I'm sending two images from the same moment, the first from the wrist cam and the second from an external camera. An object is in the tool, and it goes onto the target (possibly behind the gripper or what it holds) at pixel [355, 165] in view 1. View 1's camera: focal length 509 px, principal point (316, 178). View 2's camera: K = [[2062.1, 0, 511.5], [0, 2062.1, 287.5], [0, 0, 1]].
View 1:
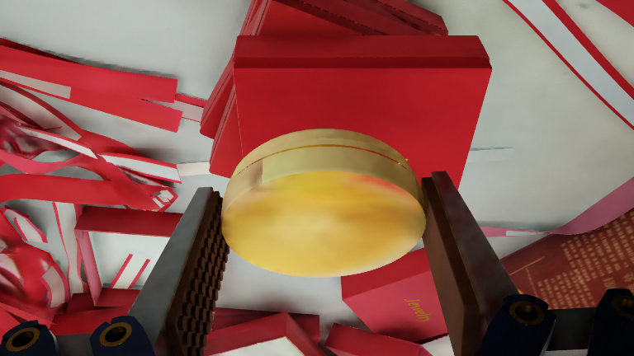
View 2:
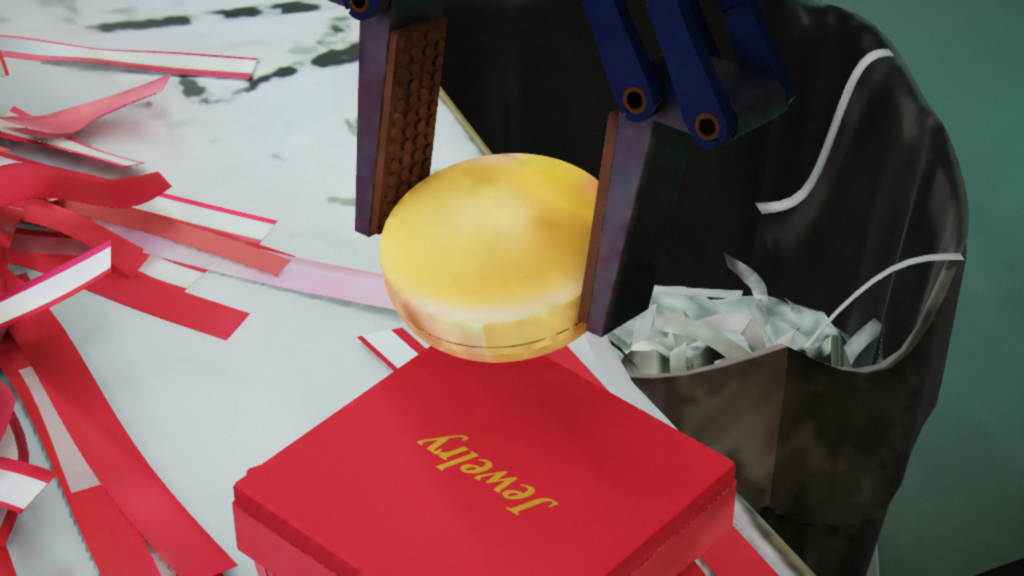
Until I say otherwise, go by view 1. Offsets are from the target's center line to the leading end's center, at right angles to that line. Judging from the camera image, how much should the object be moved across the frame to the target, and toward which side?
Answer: 12.1 mm toward the right

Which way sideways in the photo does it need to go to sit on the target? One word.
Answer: right

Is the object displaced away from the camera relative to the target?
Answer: No

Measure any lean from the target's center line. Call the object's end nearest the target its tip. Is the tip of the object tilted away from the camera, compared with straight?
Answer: No

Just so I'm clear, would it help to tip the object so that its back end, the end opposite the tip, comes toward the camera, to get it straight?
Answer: Yes
